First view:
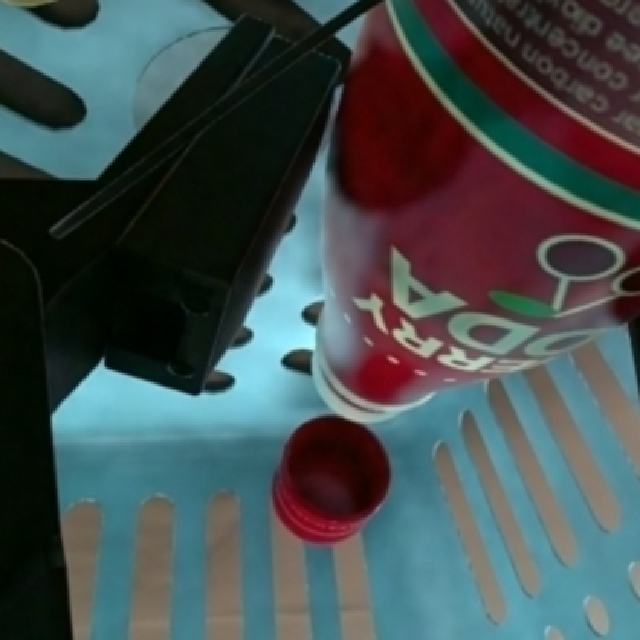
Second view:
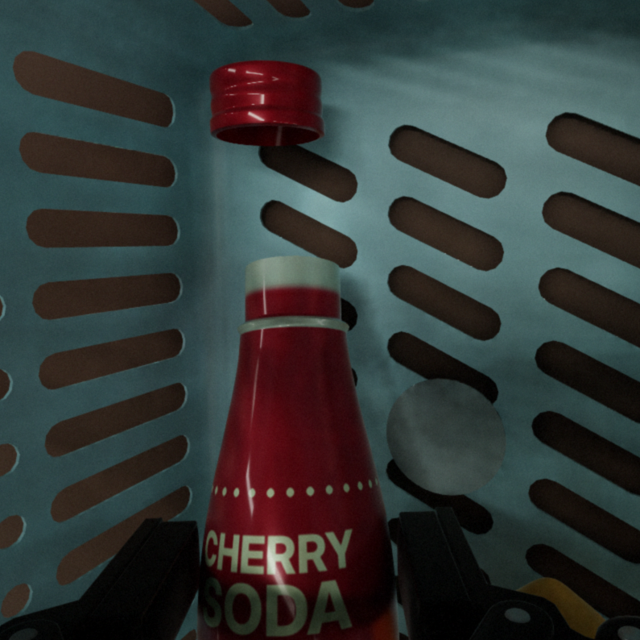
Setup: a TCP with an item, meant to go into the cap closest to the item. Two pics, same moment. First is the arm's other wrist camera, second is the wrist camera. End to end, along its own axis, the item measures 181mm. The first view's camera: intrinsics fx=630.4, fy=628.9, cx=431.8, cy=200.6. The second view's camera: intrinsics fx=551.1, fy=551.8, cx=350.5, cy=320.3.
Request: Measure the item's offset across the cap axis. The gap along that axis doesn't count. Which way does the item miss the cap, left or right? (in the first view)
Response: left
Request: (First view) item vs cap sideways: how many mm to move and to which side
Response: 6.0 mm, right
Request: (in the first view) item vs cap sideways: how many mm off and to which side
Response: 6.0 mm, left
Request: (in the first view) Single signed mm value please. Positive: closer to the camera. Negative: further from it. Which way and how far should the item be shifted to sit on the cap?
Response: 3.3
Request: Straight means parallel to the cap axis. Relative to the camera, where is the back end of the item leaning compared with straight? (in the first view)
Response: Toward the camera
